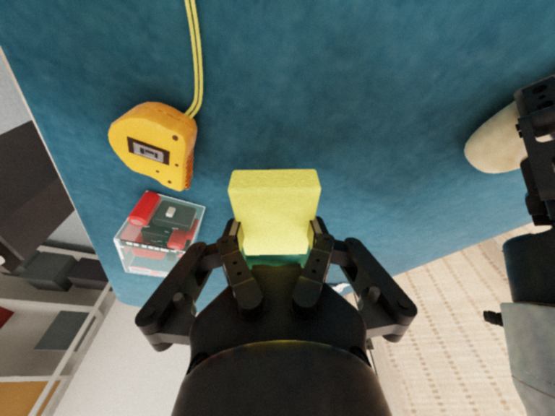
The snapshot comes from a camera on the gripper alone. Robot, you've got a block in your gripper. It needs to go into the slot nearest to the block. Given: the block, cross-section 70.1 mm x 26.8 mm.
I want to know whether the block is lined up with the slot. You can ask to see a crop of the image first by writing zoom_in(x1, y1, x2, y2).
zoom_in(180, 140, 350, 310)
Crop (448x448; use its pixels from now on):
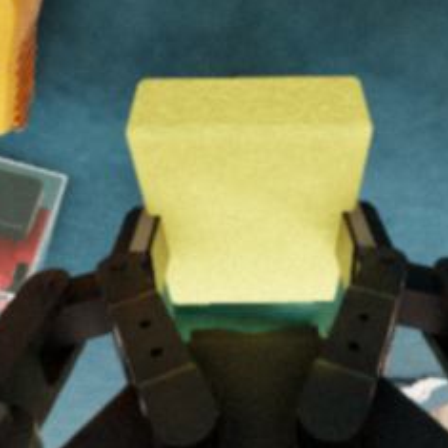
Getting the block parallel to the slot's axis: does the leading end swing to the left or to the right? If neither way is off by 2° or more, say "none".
Left
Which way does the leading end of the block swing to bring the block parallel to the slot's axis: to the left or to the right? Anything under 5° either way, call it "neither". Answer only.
Left
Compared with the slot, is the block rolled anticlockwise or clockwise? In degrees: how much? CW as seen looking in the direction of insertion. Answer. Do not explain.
0°
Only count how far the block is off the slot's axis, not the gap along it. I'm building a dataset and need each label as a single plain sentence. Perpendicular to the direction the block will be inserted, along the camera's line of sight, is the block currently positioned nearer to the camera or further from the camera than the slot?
It is positioned further from the camera.
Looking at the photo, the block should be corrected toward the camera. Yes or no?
Yes
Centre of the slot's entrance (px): [249, 327]
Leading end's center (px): [252, 277]
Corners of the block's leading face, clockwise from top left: [177, 254], [327, 252], [334, 302], [171, 305]
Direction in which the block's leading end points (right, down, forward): [0.00, 0.69, 0.73]
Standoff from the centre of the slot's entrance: 25 mm
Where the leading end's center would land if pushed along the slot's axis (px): [245, 304]
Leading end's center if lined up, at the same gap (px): [257, 302]
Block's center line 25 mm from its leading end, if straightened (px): [262, 246]
